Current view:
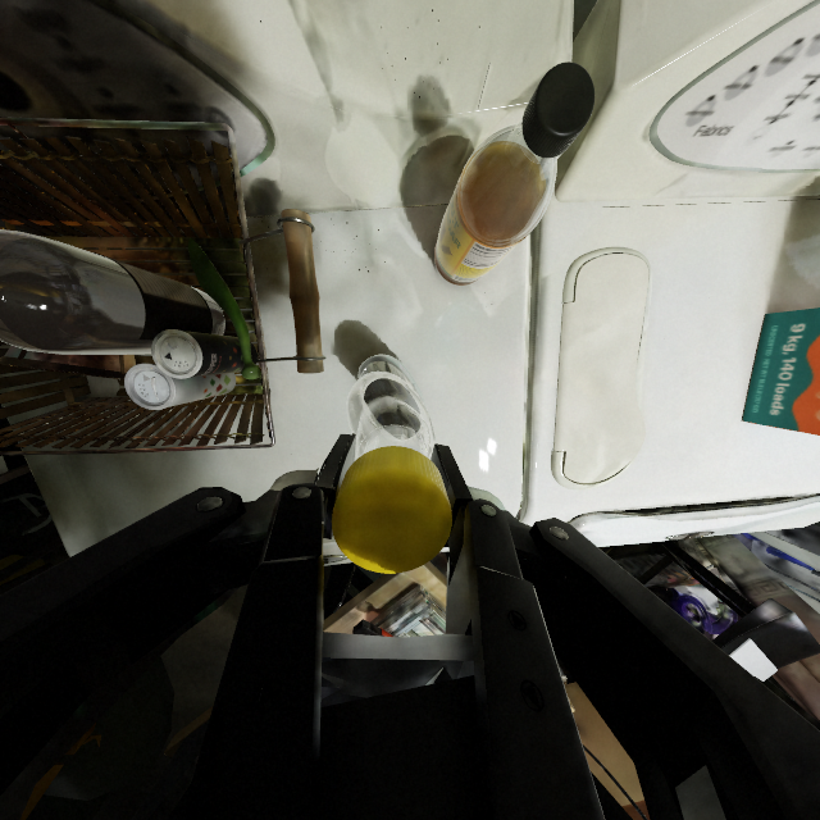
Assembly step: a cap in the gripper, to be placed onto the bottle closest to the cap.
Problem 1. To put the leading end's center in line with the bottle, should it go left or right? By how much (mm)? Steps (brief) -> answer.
Leading end at (393, 492), bottle at (392, 479)
Gap along the axis ≈ 11.1 mm
Pushed straight on, it lands at (393, 477)
Its miss has a component of 0.5 px right
Scale that way ≈ 2.6 px/mm
Offset = 0.5 / 2.6 = 0.2 mm
Final answer: Left, 0.2 mm

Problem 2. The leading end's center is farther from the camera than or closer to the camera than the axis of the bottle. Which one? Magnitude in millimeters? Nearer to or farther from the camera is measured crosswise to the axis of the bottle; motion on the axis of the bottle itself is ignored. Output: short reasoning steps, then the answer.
Leading end at (393, 492), bottle at (392, 479)
Gap along the axis ≈ 11.1 mm
Pushed straight on, it lands at (393, 477)
Its miss has a component of 1.8 px closer to the camera
Scale that way ≈ 2.39 px/mm
Offset = 1.8 / 2.39 = 0.8 mm
Final answer: Closer, 0.8 mm

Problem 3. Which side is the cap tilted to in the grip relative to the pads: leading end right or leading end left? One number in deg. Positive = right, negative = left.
1
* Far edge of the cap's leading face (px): (392, 534)
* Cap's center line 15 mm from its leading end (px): (392, 523)
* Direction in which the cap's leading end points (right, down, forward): [-0.06, -0.26, 0.96]
